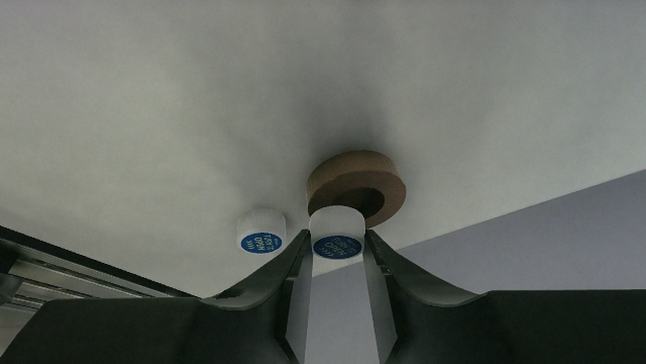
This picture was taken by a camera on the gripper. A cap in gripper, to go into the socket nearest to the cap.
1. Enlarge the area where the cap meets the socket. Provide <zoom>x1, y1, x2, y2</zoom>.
<zoom>270, 150, 420, 300</zoom>
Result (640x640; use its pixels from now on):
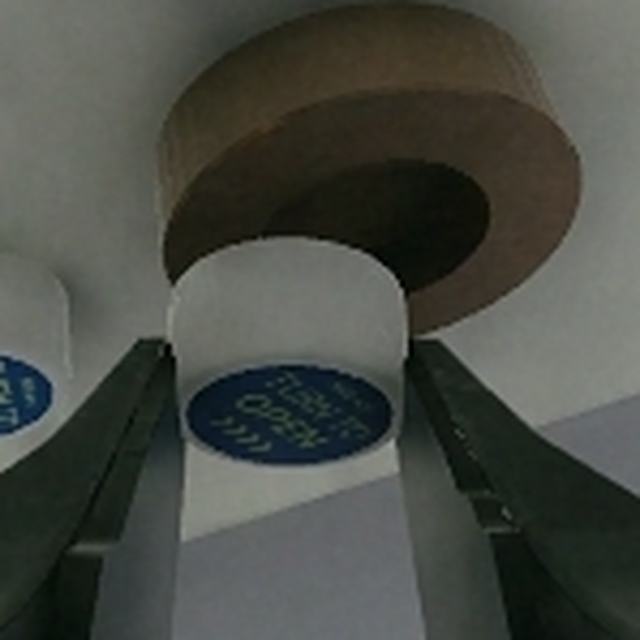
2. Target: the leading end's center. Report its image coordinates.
(286, 306)
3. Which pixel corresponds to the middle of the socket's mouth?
(374, 238)
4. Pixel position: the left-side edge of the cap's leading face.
(173, 318)
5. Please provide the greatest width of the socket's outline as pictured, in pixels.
237
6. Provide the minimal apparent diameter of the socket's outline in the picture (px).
137
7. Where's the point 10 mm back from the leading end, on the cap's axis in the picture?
(288, 375)
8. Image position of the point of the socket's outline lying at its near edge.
(361, 165)
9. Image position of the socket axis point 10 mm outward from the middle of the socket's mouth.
(391, 301)
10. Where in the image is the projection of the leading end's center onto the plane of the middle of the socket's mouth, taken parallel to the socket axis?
(278, 265)
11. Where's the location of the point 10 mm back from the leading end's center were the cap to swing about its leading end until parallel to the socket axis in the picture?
(300, 374)
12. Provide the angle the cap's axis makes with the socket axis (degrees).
9
